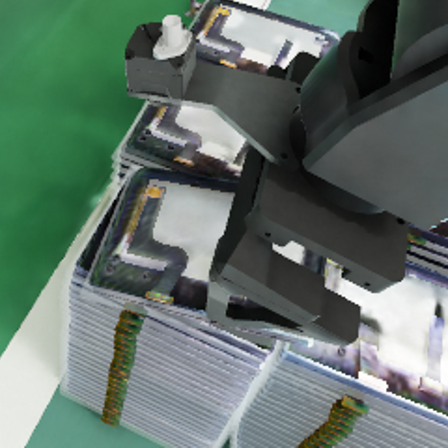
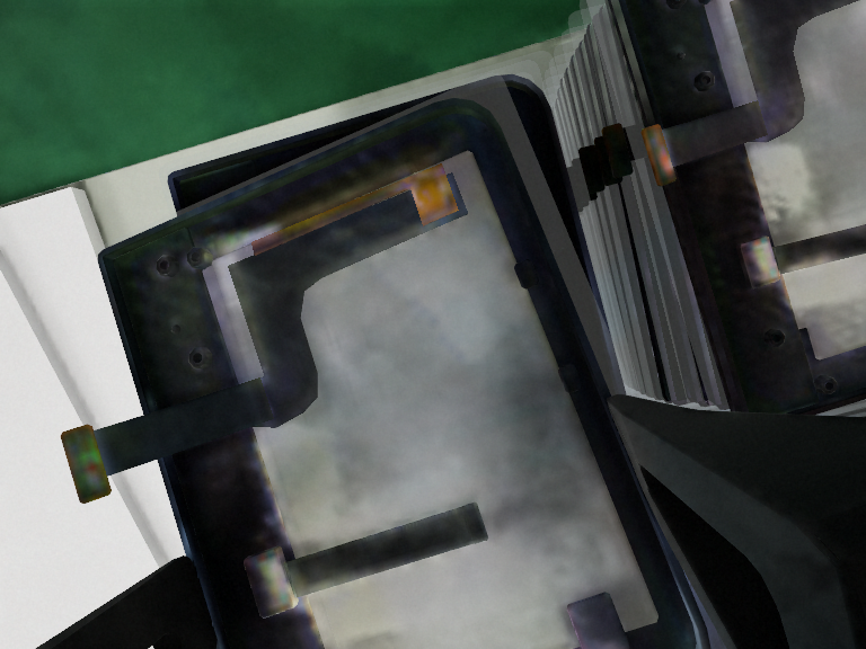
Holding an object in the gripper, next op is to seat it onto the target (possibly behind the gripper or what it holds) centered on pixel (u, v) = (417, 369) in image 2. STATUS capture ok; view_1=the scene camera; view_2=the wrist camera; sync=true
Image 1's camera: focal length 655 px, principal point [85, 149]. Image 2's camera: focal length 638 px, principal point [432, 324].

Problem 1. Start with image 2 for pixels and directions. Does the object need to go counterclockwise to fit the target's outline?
No
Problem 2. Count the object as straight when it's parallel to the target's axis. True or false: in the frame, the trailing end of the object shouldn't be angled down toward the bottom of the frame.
False
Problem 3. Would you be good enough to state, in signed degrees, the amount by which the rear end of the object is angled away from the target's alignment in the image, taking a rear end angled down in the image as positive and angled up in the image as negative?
-8°
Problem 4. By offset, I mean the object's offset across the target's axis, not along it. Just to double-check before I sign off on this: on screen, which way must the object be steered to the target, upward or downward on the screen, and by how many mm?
Upward, 12.8 mm
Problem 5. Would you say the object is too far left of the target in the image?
Yes
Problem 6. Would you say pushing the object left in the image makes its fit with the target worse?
Yes
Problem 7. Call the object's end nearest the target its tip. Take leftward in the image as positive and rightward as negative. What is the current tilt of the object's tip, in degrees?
-7°
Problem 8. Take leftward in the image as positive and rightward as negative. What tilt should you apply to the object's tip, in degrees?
7°
